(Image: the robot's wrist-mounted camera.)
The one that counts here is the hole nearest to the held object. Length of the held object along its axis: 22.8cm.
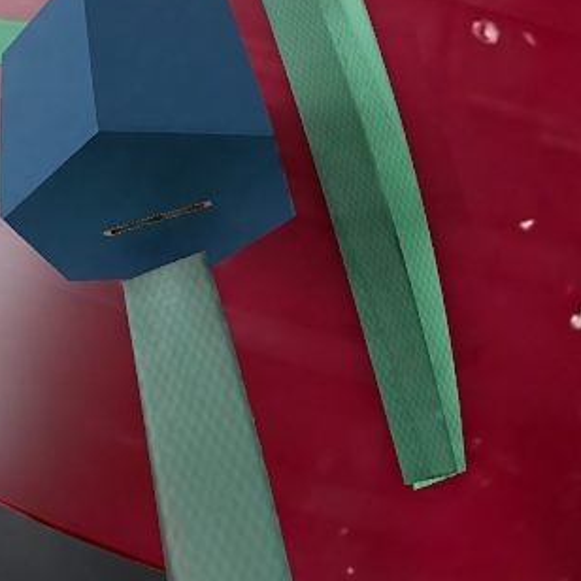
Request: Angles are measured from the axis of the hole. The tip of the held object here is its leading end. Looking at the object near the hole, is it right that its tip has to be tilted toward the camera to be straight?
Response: Yes
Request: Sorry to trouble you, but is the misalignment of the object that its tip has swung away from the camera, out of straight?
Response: Yes
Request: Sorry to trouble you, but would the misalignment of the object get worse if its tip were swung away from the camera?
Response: Yes
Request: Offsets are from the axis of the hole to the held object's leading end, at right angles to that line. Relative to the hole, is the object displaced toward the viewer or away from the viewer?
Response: Away from the viewer
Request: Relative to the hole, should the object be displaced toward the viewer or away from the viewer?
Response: Toward the viewer
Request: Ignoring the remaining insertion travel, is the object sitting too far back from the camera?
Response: Yes.
